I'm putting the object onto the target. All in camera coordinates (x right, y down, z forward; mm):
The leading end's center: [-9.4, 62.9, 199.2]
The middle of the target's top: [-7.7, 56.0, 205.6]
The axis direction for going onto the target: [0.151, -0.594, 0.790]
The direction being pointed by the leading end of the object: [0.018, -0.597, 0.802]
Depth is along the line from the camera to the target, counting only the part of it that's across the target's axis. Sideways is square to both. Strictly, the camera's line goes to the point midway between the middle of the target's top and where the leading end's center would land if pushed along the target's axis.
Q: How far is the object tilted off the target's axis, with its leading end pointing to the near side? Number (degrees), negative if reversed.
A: -2
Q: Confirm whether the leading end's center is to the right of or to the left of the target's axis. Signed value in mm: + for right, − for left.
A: 0.0
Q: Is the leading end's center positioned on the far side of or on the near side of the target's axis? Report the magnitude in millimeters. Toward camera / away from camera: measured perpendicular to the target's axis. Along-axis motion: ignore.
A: 1.7 mm to the far side
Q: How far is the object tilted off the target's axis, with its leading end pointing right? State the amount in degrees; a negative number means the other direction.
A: -8
